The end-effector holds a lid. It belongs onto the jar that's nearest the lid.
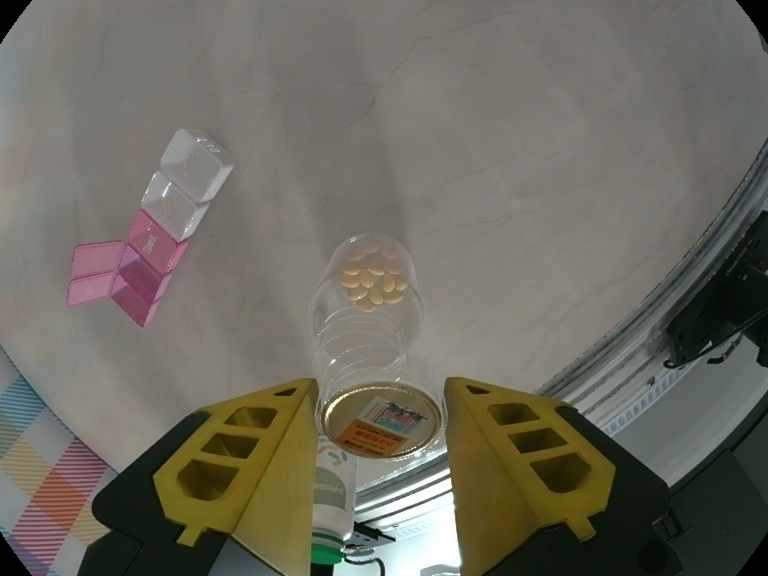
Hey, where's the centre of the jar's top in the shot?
[359, 369]
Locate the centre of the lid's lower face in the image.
[381, 391]
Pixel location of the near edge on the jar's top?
[361, 328]
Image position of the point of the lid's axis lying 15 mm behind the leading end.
[381, 426]
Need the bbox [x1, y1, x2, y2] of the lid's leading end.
[321, 343, 441, 429]
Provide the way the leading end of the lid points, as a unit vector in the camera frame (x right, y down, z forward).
[0.01, -0.41, 0.91]
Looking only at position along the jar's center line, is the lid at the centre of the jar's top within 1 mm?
no
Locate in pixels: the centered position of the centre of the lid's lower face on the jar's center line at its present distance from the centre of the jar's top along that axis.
[357, 386]
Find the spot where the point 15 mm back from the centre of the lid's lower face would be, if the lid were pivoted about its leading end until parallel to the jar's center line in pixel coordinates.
[380, 426]
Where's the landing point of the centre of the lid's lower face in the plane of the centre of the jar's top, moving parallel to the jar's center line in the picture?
[382, 375]
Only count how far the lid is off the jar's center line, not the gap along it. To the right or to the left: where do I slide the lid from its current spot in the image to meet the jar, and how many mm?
To the left, 7.7 mm
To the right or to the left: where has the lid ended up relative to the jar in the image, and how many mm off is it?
To the right, 7.7 mm
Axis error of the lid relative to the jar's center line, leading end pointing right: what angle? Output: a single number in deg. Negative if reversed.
-0.2
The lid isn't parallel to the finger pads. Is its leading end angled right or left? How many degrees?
right, 1.4°
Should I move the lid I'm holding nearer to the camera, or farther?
I should move it nearer.
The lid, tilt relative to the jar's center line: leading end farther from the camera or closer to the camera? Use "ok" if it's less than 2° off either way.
ok
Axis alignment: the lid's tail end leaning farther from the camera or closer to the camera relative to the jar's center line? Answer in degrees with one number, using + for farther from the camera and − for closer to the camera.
0.3
